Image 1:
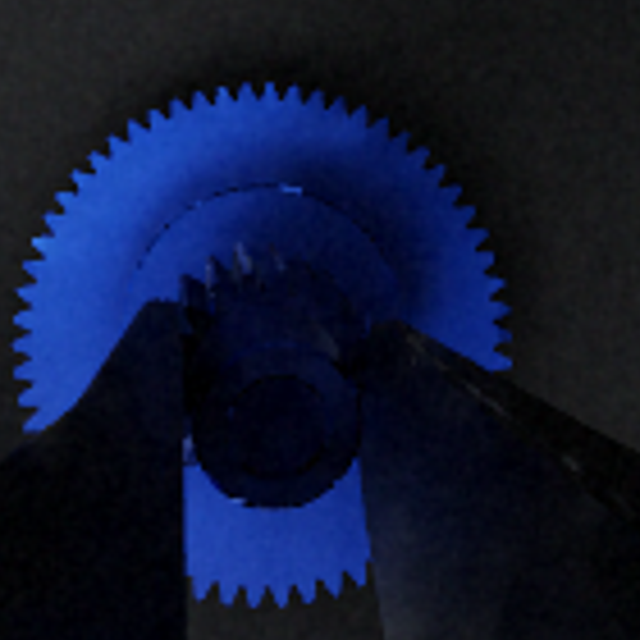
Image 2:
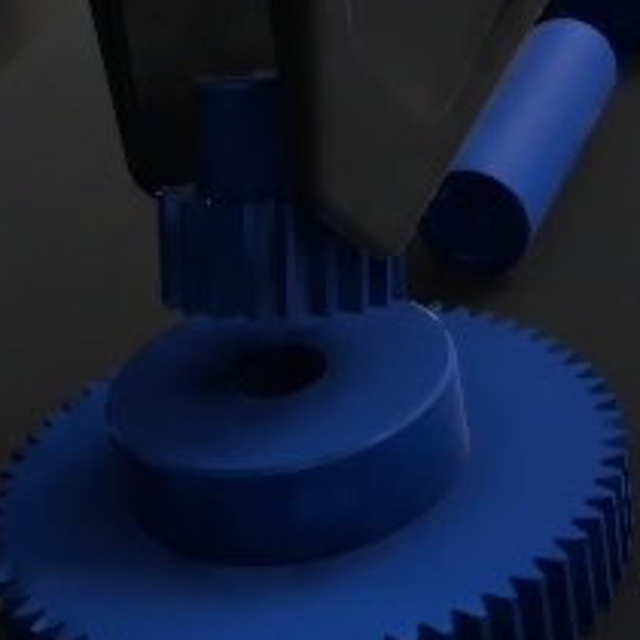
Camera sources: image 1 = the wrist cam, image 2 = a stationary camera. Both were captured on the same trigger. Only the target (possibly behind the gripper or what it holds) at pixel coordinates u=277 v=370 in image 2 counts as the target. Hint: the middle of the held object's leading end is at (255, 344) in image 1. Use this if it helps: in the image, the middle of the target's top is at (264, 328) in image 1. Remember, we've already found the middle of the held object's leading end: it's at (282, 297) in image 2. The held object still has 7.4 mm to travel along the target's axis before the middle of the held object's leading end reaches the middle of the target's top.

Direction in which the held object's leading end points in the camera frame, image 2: [0.03, 0.98, 0.18]
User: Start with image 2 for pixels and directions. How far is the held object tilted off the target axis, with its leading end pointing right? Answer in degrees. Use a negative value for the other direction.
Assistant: -10
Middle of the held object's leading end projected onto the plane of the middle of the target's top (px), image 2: (296, 365)
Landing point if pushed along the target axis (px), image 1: (254, 342)
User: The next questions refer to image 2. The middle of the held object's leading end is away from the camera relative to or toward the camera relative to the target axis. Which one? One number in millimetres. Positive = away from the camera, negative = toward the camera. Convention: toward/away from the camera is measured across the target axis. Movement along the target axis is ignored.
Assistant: 0.2
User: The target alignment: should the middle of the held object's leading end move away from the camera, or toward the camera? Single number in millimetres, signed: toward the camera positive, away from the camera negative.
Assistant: 0.2
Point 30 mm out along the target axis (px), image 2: (215, 75)
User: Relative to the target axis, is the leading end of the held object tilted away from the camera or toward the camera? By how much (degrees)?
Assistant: Toward, 17°
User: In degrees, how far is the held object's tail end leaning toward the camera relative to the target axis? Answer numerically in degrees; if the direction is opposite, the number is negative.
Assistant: -17
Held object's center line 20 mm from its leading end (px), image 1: (278, 426)
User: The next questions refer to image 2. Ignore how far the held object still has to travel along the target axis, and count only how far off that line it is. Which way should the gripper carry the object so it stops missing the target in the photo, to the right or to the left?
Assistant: It should carry it to the left.
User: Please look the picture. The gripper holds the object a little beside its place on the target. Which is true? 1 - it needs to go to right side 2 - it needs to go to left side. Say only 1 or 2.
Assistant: 2
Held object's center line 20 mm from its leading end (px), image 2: (276, 79)
